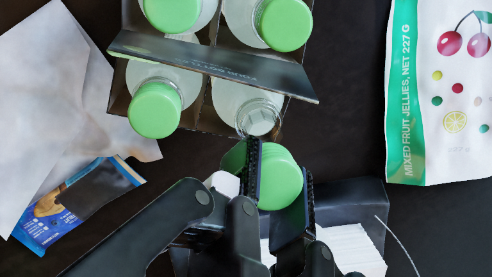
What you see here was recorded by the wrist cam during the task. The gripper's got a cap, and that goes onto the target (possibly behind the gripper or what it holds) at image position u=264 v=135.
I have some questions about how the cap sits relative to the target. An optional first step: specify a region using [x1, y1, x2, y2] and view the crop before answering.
[190, 70, 330, 210]
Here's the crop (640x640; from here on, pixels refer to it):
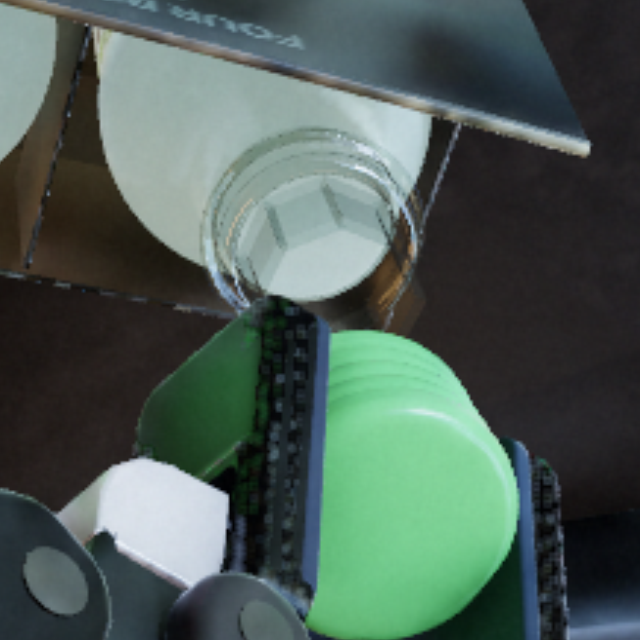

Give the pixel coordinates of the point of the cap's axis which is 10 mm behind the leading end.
[368, 490]

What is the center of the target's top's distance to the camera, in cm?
21.1 cm

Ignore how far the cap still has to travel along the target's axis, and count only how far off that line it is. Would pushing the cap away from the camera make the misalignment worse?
Yes

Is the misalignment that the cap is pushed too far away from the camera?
Yes

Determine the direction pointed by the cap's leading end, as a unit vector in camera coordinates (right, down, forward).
[-0.18, -0.38, 0.91]

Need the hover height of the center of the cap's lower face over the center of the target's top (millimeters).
30.7 mm

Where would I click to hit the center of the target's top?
[338, 301]

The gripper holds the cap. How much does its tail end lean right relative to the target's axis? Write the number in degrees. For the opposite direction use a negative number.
4.3

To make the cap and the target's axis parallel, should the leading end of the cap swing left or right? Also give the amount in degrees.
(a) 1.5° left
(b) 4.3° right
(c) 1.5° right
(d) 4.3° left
b

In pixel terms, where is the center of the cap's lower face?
[344, 443]

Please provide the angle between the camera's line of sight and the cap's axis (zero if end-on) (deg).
30.0°

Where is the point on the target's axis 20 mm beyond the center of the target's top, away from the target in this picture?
[366, 376]

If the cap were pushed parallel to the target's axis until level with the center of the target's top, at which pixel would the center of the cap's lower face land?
[303, 319]
